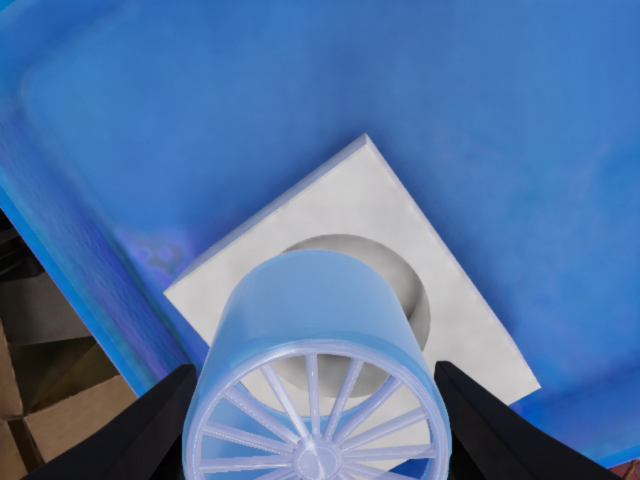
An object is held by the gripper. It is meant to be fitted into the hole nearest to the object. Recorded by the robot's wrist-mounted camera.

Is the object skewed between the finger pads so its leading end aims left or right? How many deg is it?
1° left

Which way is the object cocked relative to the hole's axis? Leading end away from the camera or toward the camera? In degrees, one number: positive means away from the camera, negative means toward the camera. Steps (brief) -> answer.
Leading end at (312, 338)
50 mm back along its center line: (317, 447)
If it were straight, that would be at (292, 455)
The difference has a component of 10.1 px toward the camera
At about 4.03 px/mm, that's 10.1 / 4.03 = 2.5 mm
Its rear end leans asin(2.5 / 50) = 3° that way, so its leading end points away from the camera
=> 3

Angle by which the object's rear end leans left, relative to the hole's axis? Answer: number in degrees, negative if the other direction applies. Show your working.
Leading end at (312, 338)
50 mm back along its center line: (317, 447)
If it were straight, that would be at (292, 455)
The difference has a component of 24.3 px right
At about 4.88 px/mm, that's 24.3 / 4.88 = 5.0 mm
Its rear end leans asin(5.0 / 50) = 6° that way, so its leading end points left
=> -6

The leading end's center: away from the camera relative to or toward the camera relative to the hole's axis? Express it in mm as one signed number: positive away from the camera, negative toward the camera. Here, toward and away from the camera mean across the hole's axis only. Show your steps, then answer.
Leading end at (312, 338), hole at (339, 320)
Gap along the axis ≈ 20.6 mm
Pushed straight in, it lands at (318, 309)
Its miss has a component of 8.4 px toward the camera
Scale that way ≈ 2.69 px/mm
Offset = 8.4 / 2.69 = 3.1 mm
=> -3.1
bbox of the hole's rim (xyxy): [249, 234, 430, 397]
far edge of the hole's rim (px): (328, 397)
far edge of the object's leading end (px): (303, 420)
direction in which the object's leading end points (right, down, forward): [-0.03, -0.26, 0.97]
